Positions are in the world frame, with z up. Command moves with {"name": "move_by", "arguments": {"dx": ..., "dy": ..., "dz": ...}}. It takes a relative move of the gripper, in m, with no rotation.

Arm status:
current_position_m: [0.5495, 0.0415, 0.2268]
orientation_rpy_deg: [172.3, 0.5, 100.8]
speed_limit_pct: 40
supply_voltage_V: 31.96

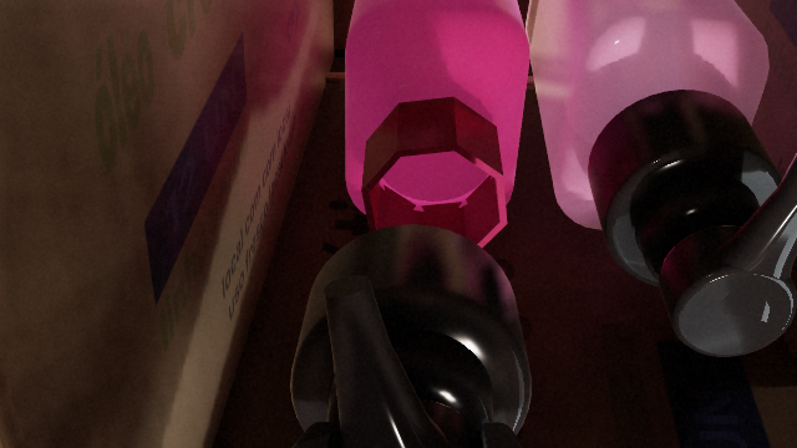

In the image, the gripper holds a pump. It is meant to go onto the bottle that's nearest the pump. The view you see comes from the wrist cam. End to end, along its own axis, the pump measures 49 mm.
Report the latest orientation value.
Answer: [172.3, 0.5, 100.8]

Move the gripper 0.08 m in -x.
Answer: {"name": "move_by", "arguments": {"dx": -0.0800, "dy": 0.0000, "dz": 0.0000}}
